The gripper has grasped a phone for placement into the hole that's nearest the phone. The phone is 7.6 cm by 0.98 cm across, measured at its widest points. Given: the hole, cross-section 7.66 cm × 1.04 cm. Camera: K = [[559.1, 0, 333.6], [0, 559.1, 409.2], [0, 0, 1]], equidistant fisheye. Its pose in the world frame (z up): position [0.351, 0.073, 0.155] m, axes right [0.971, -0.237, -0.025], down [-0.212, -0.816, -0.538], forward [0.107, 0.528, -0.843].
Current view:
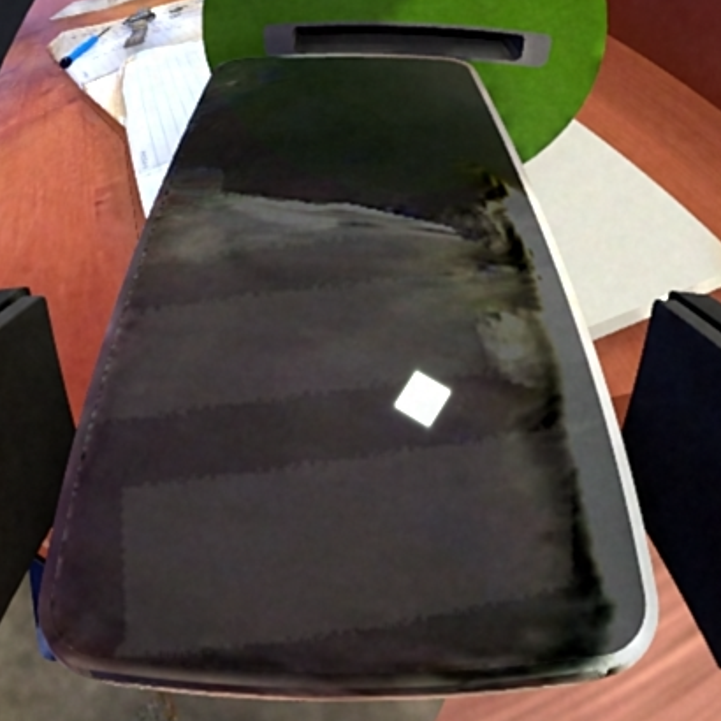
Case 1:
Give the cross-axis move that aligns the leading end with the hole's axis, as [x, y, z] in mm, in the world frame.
[21.6, -5.1, 1.9]
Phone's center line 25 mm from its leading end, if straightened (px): [346, 100]

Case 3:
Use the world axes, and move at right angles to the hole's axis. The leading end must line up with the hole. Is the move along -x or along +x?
+x

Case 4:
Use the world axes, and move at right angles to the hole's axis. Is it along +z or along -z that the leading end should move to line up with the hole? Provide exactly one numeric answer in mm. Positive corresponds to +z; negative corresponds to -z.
1.9
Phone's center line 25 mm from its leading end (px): [344, 100]
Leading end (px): [344, 66]
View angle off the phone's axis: 21.6 degrees

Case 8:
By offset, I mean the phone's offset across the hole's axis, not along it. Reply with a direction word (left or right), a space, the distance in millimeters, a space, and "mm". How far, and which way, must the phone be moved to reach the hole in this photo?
right 22.1 mm

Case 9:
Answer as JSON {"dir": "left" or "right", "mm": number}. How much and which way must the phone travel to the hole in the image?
{"dir": "right", "mm": 22.1}

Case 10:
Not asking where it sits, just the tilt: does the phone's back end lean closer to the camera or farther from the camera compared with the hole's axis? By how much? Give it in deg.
0.8 degrees closer

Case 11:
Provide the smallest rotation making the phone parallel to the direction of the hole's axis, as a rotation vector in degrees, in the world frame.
[1, 0, 1]
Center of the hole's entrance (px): [411, 40]
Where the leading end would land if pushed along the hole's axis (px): [343, 44]
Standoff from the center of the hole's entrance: 20.2 mm
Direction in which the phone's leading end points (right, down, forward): [0.01, -0.84, 0.55]
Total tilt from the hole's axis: 1.0 degrees
